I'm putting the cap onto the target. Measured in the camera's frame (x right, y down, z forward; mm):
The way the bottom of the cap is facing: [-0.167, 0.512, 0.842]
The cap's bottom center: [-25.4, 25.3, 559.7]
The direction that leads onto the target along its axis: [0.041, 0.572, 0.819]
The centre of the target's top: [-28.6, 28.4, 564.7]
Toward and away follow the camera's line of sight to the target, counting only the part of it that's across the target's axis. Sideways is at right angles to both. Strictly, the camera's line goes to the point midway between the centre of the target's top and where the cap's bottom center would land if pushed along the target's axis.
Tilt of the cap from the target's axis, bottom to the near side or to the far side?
Far side

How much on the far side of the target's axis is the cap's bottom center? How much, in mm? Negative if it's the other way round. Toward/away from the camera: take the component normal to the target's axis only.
-0.8

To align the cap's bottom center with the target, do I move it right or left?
Left

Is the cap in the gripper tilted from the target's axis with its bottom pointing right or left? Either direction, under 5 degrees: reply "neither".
Left
